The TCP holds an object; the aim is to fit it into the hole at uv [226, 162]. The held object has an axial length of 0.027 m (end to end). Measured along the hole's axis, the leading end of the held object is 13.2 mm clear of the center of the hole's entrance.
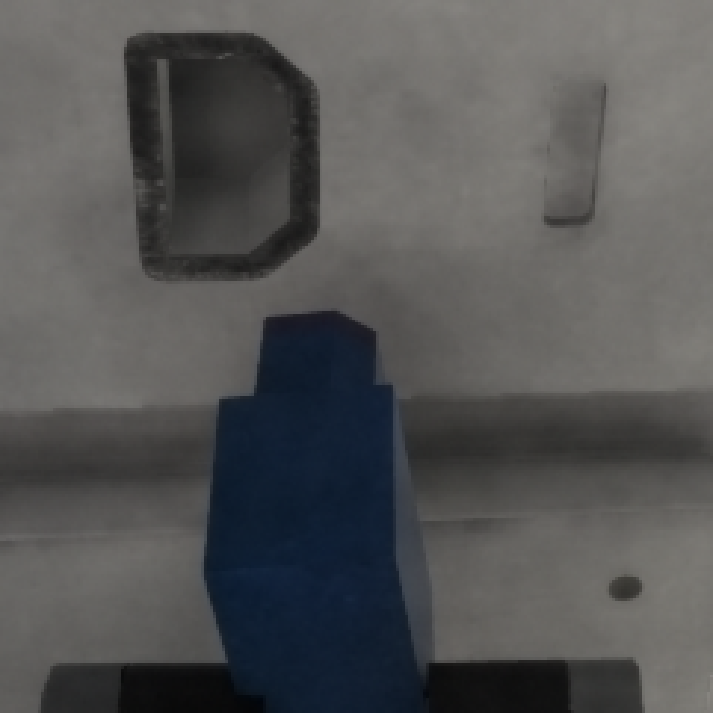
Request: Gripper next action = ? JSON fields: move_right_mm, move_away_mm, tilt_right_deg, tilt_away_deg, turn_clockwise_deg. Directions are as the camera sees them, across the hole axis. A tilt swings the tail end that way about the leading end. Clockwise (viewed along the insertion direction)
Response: {"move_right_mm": -8.2, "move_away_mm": -13.3, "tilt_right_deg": 5, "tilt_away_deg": -1, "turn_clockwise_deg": 0}
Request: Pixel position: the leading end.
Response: [336, 399]
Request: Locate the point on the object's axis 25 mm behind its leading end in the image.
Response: [317, 650]
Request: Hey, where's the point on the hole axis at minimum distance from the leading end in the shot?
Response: [223, 264]
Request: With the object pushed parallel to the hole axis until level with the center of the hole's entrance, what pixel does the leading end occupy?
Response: [330, 294]
